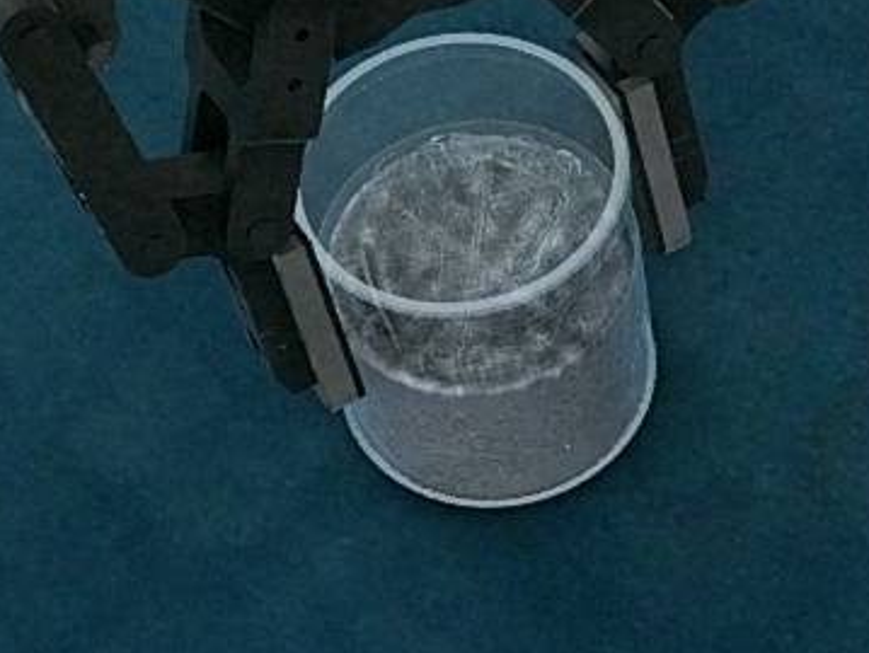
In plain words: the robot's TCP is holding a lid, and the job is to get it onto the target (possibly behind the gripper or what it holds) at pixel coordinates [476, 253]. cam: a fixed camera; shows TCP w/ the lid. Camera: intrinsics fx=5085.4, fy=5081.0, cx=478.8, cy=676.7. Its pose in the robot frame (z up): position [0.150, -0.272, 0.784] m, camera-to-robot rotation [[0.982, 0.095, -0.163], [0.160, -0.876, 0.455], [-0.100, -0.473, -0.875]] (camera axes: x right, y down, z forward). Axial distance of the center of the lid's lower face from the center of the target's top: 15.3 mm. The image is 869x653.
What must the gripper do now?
Shift the lid 0.7 mm right and 2.5 mm closer to the camera. Then push it straight on.

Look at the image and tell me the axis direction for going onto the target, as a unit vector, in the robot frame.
[0.00, 0.00, -1.00]

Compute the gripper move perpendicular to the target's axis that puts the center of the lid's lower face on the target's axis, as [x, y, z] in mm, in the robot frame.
[1.5, -2.1, 0.0]

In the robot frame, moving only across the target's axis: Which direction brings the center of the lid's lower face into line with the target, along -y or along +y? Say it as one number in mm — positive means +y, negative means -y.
-2.1

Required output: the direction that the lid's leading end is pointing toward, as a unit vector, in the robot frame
[0.00, -0.02, -1.00]
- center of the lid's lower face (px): (460, 194)
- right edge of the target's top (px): (638, 223)
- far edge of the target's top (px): (451, 119)
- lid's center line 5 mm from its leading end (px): (457, 177)
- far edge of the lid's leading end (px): (435, 58)
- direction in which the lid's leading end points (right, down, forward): [0.09, 0.49, 0.87]
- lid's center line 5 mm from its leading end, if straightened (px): (457, 178)
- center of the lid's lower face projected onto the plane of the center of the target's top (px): (469, 242)
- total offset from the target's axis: 2.6 mm
